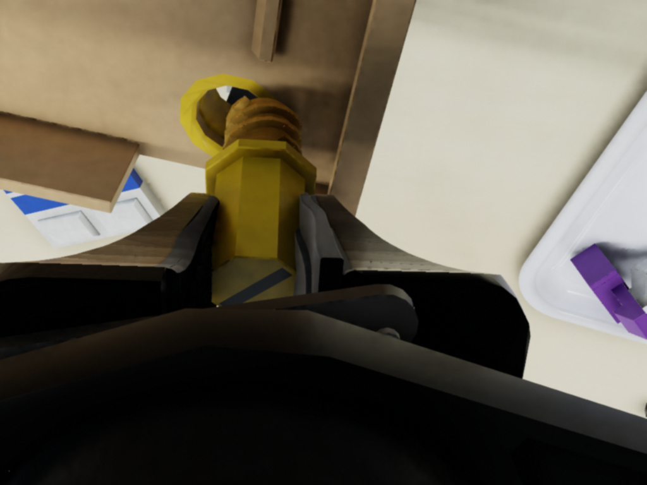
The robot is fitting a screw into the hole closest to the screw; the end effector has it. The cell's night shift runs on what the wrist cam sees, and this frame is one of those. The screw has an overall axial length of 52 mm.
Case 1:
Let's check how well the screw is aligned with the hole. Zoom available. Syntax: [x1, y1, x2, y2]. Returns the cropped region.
[90, 20, 410, 340]
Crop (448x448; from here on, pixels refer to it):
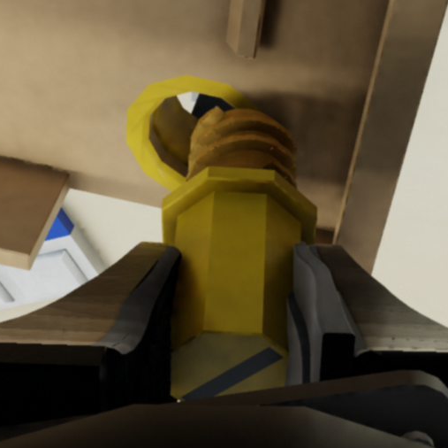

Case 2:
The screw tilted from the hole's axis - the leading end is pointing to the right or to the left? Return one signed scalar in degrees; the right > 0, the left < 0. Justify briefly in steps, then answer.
Leading end at (244, 140)
50 mm back along its center line: (231, 365)
If it were straight, that would be at (176, 354)
The difference has a component of 56.3 px to the right
At about 7.14 px/mm, that's 56.3 / 7.14 = 7.9 mm
Its tail end leans asin(7.9 / 50) = 9° that way, so its leading end points to the left
Final answer: -9

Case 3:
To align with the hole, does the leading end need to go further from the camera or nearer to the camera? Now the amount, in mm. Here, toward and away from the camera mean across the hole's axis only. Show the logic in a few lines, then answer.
Leading end at (244, 140), hole at (200, 142)
Gap along the axis ≈ 3.7 mm
Pushed straight in, it lands at (248, 127)
Its miss has a component of 29.5 px nearer to the camera
Scale that way ≈ 4.46 px/mm
Offset = 29.5 / 4.46 = 6.6 mm
Final answer: 6.6 mm further

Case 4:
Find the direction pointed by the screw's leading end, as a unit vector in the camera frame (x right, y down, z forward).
[-0.02, -0.74, 0.67]

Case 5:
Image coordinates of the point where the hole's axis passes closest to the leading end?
(196, 154)
